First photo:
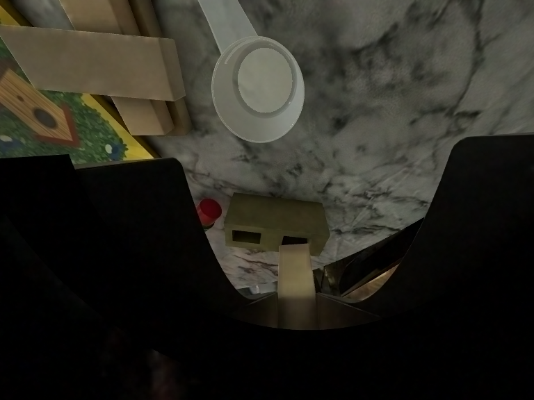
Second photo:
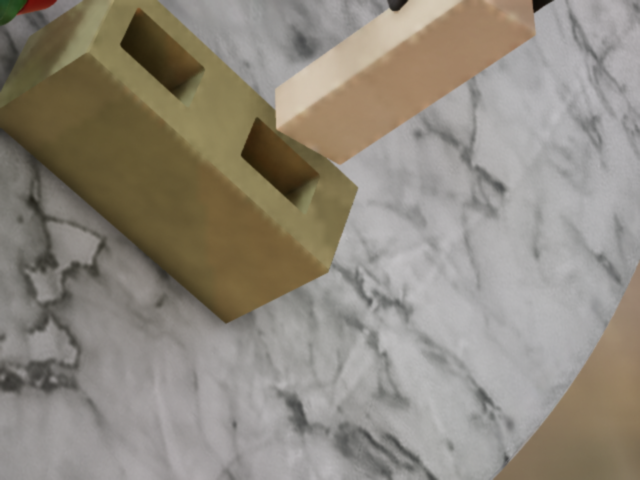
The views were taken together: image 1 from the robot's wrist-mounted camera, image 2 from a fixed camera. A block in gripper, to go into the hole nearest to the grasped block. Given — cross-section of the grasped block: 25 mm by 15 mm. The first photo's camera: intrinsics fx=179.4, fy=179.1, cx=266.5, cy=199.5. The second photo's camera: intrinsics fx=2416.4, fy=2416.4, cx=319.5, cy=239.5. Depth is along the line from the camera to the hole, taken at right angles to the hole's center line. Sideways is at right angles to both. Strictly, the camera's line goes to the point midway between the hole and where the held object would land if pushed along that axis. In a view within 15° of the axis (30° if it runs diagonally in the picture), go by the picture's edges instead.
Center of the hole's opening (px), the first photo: (296, 242)
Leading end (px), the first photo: (294, 249)
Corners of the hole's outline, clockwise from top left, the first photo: (283, 235), (312, 239), (308, 249), (280, 246)
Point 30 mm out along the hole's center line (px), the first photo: (298, 273)
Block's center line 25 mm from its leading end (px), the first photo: (295, 276)
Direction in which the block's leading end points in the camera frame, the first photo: [0.08, -0.56, 0.82]
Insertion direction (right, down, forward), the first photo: [0.07, -0.65, 0.76]
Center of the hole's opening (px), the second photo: (281, 165)
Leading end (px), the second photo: (307, 127)
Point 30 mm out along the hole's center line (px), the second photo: (354, 124)
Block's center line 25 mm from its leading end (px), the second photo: (369, 84)
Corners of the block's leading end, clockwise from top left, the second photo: (273, 88), (338, 125), (340, 166), (274, 130)
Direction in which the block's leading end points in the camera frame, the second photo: [-0.69, 0.44, 0.57]
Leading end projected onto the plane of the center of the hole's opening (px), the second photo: (278, 144)
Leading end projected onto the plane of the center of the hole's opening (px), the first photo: (293, 238)

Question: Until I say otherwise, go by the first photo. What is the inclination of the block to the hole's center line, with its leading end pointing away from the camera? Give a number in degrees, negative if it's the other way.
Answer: 6

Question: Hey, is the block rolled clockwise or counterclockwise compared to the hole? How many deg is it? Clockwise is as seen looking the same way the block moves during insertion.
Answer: 17 deg counterclockwise

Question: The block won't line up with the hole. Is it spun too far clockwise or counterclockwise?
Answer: It's spun 17° too far counterclockwise.

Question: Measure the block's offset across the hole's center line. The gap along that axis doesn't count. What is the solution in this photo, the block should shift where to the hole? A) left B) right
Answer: B

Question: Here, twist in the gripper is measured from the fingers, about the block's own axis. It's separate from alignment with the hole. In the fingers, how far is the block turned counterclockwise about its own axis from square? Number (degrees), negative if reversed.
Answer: 5

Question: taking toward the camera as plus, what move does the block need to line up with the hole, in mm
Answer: -6 mm

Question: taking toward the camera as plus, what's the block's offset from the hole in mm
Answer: +6 mm

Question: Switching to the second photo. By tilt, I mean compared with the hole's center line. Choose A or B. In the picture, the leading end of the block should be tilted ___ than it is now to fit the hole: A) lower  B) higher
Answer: B
